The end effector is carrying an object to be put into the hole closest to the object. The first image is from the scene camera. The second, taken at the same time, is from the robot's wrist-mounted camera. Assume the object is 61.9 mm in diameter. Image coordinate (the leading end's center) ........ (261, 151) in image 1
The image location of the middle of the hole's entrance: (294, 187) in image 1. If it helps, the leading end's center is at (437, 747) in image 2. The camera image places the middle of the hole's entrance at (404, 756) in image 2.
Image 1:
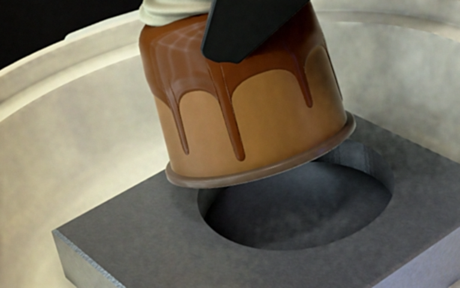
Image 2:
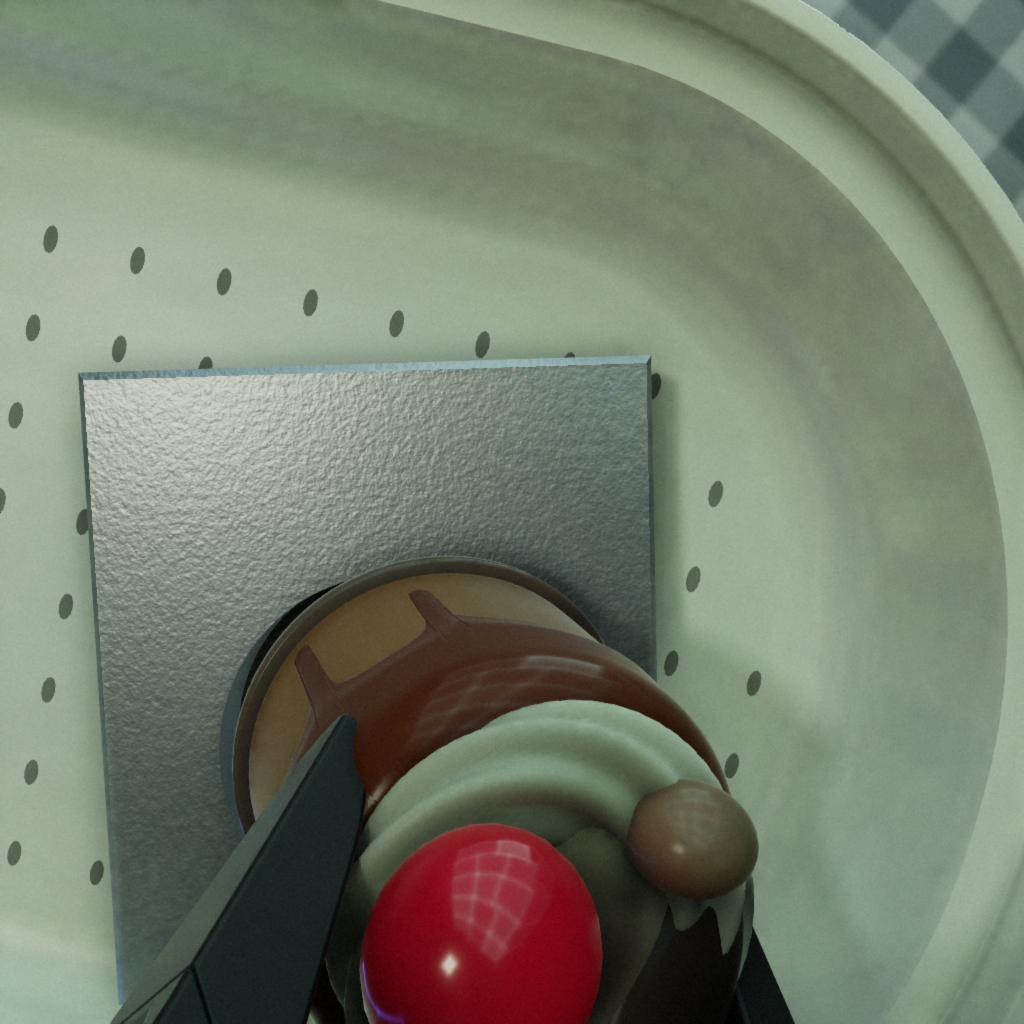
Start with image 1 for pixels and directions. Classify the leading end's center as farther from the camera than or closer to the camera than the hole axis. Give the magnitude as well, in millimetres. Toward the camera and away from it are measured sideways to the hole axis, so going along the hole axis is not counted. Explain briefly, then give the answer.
Image 1: leading end at (261, 151), hole at (294, 187)
Image 2: leading end at (437, 747), hole at (404, 756)
Let g be the gap along the axis, d the offset away from image 1's camera, and s the offset to the right in image 1
s ≈ -8.9 mm
In image 1 it looks 12.8 mm out along the axis: 0.82 g + 0.58 d + 0.01 s = 12.8
In image 2 it looks 4.4 mm across the axis (right is positive): 0.97 d - 0.24 s = 4.4
Solving: g = 14.1 mm, d = 2.3 mm
So: 2.3 mm farther

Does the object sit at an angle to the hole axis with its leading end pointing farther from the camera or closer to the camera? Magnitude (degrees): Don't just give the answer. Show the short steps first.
If it were straight, the object would be seen about 57° from end-on
It's seen about 74° from end-on
Its back end leans 74 - 57 = 17° farther from the camera, so its leading end points closer to the camera
So: 17° closer
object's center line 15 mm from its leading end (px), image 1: (247, 107)
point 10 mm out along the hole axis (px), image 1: (291, 161)
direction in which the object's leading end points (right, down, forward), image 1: [0.29, 0.92, 0.25]
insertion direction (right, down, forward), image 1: [0.15, 0.83, 0.53]
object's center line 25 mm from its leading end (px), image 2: (481, 813)
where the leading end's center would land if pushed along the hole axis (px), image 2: (444, 721)
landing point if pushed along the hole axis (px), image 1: (266, 187)

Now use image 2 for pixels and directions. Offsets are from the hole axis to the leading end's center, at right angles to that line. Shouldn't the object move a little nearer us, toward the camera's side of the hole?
No
